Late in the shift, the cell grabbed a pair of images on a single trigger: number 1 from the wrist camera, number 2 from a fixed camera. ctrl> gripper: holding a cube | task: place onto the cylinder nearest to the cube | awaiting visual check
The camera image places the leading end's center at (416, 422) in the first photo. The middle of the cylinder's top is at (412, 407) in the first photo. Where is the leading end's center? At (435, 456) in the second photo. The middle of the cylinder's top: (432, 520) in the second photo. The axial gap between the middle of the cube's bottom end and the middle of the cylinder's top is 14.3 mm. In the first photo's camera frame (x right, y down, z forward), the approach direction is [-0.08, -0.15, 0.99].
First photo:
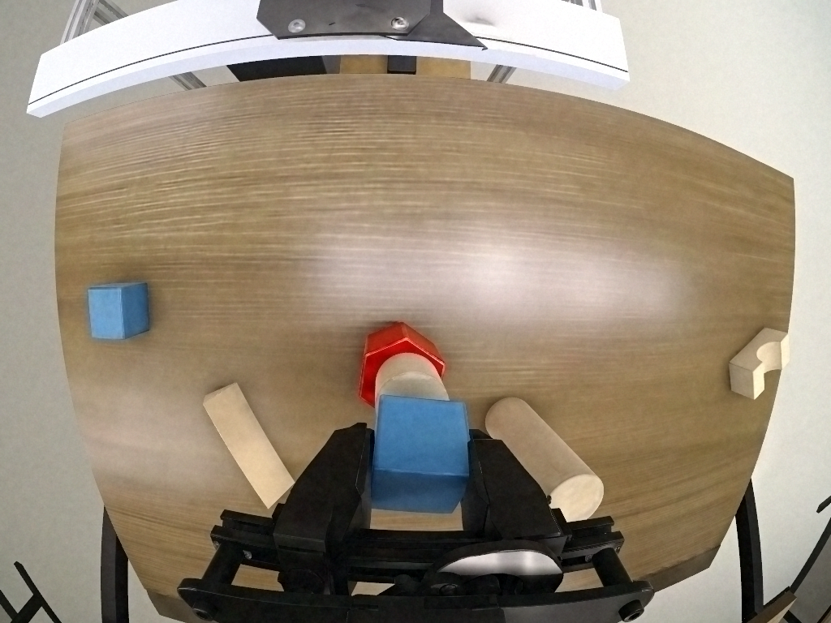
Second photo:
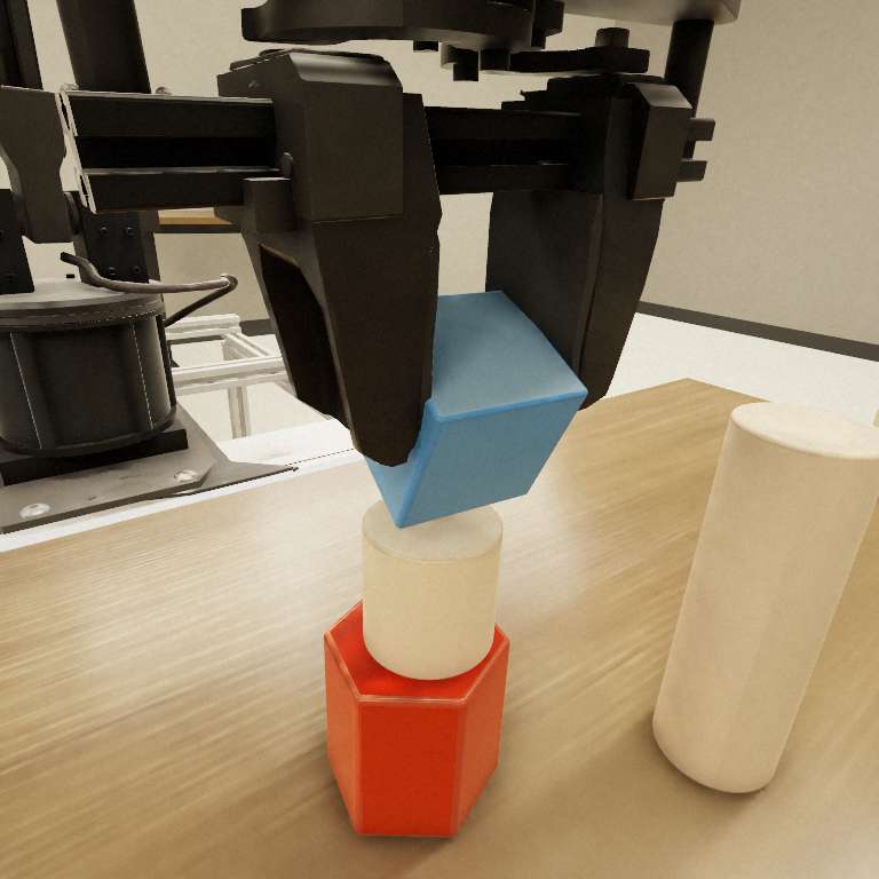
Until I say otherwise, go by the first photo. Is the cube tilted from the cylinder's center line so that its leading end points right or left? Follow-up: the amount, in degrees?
right, 9 degrees

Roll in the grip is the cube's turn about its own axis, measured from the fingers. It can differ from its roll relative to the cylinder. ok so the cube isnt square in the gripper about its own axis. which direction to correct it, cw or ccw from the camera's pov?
ccw

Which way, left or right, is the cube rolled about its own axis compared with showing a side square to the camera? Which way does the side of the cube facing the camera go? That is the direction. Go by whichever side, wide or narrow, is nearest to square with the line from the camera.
right

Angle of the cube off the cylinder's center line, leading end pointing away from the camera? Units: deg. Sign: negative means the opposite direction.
-26

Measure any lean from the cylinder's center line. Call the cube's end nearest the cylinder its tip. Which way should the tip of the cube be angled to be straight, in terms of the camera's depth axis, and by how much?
Away from the camera, 26°
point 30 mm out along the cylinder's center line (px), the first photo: (419, 445)
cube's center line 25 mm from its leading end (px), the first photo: (416, 485)
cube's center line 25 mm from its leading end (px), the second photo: (471, 361)
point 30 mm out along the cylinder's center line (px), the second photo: (437, 381)
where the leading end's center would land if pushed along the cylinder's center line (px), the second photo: (433, 518)
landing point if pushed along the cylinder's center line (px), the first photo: (413, 406)

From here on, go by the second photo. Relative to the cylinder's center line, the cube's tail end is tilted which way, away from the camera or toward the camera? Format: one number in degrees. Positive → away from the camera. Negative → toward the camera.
-25

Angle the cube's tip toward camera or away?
toward
